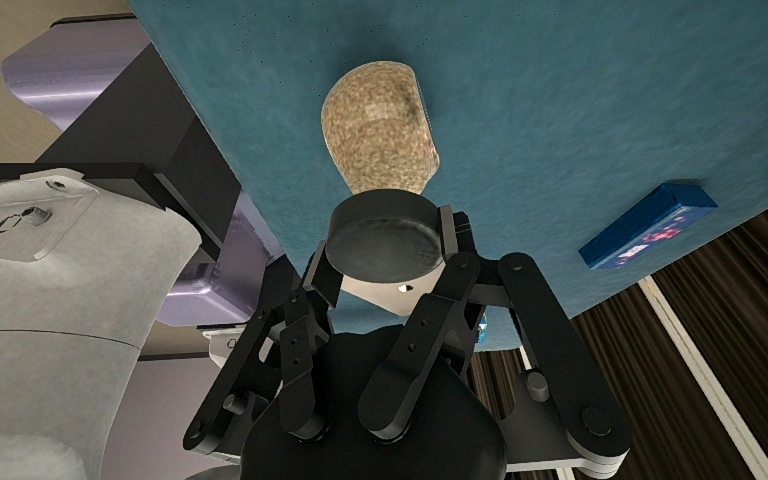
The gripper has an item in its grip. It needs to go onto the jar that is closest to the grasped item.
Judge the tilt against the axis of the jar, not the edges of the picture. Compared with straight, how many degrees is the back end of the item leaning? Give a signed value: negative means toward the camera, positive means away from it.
-2°
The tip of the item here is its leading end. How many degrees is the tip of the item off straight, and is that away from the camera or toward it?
2°, away from the camera
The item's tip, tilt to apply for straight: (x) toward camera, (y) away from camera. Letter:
x
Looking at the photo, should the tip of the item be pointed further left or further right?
It should be pointed further left.
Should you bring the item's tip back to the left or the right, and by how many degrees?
The left, 2°
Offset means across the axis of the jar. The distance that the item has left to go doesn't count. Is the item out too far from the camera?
No
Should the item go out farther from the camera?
Yes
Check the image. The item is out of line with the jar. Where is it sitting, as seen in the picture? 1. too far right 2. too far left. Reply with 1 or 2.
2
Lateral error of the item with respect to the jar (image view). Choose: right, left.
Left
